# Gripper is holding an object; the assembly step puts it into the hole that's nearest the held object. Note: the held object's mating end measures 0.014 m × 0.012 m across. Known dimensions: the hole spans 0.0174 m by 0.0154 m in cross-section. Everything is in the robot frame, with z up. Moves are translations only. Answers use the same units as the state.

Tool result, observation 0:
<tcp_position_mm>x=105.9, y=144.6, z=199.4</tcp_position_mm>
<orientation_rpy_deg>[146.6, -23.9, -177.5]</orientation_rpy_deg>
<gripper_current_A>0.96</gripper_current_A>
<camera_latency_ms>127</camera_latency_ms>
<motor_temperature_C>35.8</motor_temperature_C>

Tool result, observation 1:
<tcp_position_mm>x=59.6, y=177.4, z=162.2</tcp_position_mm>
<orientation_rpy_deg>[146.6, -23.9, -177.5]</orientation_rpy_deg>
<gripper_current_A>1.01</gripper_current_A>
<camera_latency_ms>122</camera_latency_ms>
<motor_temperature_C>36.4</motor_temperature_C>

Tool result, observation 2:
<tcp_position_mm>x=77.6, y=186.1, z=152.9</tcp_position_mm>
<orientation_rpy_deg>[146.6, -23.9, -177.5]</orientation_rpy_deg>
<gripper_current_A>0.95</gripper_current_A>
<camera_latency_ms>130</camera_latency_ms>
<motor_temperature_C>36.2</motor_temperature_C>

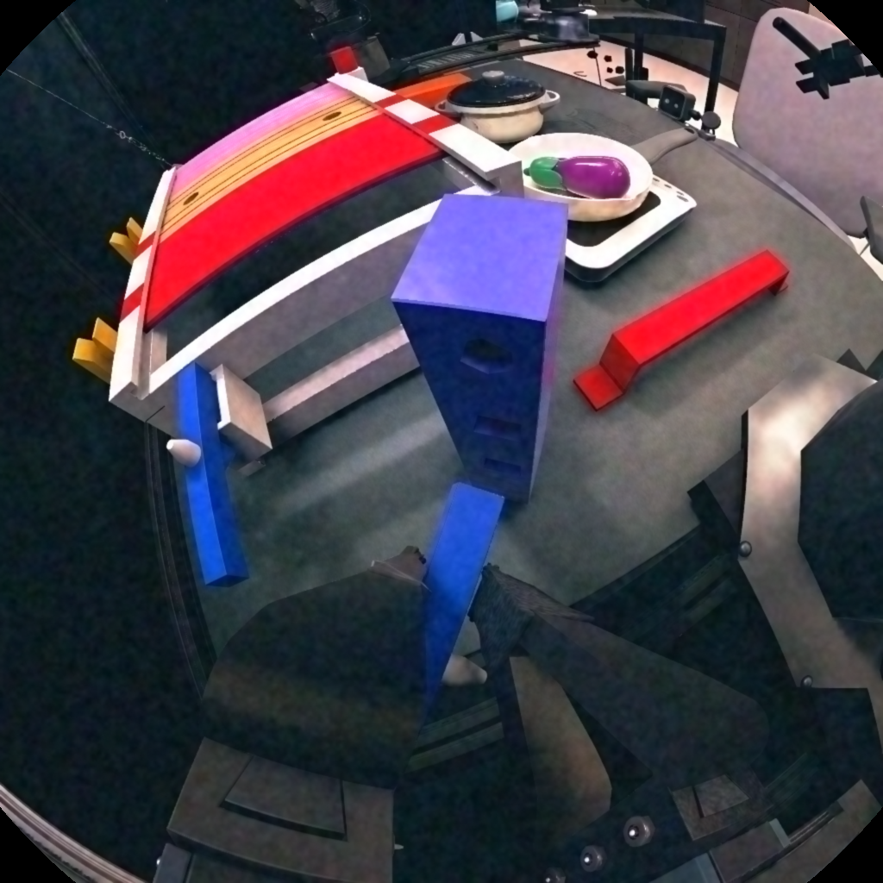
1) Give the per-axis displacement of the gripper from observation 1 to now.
x=18.0, y=8.7, z=-9.3
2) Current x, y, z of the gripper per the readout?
x=77.6, y=186.1, z=152.9
